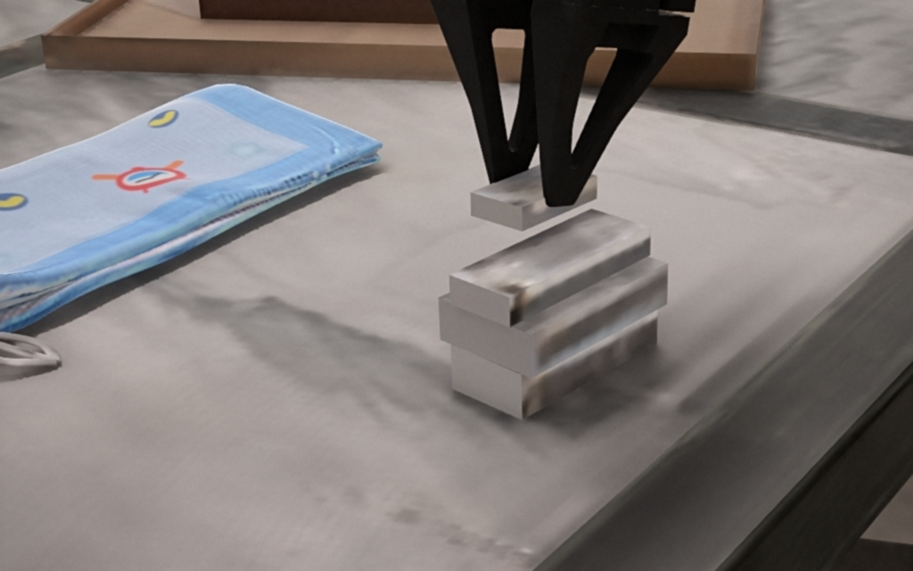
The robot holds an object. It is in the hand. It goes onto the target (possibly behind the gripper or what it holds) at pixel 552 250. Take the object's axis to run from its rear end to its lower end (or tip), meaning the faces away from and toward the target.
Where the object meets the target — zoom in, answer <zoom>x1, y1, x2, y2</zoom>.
<zoom>350, 40, 820, 510</zoom>
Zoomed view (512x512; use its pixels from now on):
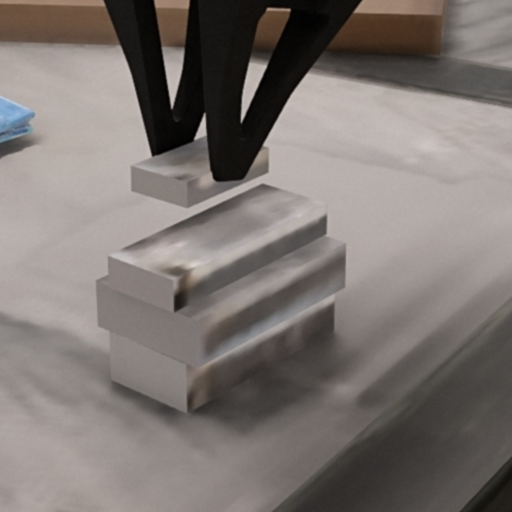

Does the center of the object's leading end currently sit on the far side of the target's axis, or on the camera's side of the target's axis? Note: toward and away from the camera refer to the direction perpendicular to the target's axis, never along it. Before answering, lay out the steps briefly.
Lower end at (200, 181), target at (220, 228)
Gap along the axis ≈ 12.5 mm
Pushed straight on, it lands at (201, 215)
Its miss has a component of 13.6 px away from the camera
Scale that way ≈ 1.19 px/mm
Offset = 13.6 / 1.19 = 11.4 mm
=> far side

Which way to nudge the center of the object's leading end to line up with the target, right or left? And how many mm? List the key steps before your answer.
Lower end at (200, 181), target at (220, 228)
Gap along the axis ≈ 12.5 mm
Pushed straight on, it lands at (201, 215)
Its miss has a component of 19.1 px left
Scale that way ≈ 2.95 px/mm
Offset = 19.1 / 2.95 = 6.5 mm
=> 6.5 mm right

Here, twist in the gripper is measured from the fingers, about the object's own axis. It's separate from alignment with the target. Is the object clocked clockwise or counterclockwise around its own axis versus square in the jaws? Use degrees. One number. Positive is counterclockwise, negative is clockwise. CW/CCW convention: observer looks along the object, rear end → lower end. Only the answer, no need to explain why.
1

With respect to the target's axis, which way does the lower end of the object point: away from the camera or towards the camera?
towards

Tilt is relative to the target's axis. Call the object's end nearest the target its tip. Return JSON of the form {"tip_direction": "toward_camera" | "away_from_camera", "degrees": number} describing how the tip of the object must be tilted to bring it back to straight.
{"tip_direction": "away_from_camera", "degrees": 2}

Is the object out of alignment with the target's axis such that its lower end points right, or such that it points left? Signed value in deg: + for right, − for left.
-1

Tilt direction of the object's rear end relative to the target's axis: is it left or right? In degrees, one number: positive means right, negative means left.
1
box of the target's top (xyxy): [106, 182, 328, 280]
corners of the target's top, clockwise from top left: (106, 255), (262, 182), (328, 203), (172, 280)
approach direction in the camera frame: [0.04, 0.90, 0.43]
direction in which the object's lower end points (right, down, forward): [0.03, 0.92, 0.40]
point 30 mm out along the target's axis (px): (219, 145)
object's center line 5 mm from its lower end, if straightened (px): (200, 168)
